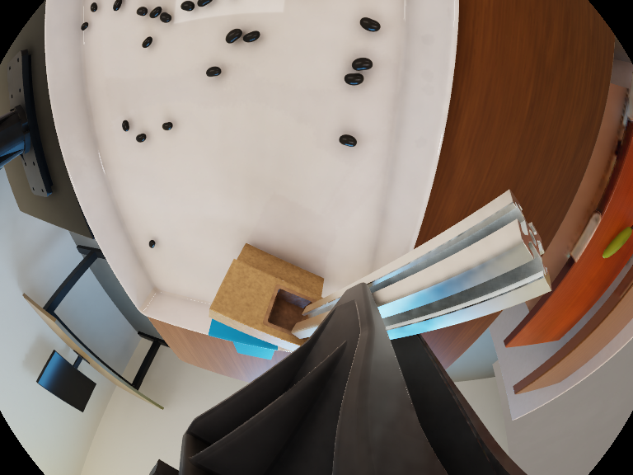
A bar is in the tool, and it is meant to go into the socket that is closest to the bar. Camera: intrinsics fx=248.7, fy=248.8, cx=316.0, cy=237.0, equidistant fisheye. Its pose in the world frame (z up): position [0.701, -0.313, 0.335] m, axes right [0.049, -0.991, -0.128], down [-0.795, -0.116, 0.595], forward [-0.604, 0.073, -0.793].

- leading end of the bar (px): (312, 328)
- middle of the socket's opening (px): (291, 311)
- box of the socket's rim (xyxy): [267, 287, 312, 335]
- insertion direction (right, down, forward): [-0.40, 0.54, 0.74]
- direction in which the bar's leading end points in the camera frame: [-0.45, 0.43, 0.78]
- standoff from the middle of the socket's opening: 4 mm
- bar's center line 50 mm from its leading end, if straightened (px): (358, 298)
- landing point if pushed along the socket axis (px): (310, 329)
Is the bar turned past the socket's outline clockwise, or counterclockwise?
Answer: clockwise
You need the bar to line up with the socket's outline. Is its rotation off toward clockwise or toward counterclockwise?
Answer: It's off toward clockwise.
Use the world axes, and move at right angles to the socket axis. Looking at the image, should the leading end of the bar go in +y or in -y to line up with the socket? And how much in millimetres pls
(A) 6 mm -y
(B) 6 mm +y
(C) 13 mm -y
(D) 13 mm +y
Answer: D
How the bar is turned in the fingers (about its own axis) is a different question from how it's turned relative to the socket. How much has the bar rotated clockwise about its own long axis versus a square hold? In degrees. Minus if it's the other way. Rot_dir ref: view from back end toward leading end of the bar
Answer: +1
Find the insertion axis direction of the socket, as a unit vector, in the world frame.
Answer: [-0.90, 0.39, -0.21]
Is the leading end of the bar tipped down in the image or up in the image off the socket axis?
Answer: up
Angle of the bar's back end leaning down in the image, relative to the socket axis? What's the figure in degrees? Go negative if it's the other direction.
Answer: +7
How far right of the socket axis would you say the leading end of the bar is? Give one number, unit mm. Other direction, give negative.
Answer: +12
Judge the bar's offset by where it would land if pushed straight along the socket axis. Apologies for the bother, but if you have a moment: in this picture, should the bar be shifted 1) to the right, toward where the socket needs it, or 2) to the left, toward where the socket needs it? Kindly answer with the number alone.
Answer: 2
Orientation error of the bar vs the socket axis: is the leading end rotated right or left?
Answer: left
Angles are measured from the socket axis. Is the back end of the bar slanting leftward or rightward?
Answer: It slants rightward.
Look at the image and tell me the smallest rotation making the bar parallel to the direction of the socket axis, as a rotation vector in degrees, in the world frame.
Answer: [1, 6, 4]
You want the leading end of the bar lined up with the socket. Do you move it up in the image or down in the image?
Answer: up
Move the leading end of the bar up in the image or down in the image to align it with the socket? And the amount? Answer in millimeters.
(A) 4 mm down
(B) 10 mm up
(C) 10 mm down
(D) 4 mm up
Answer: B
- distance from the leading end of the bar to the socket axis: 16 mm
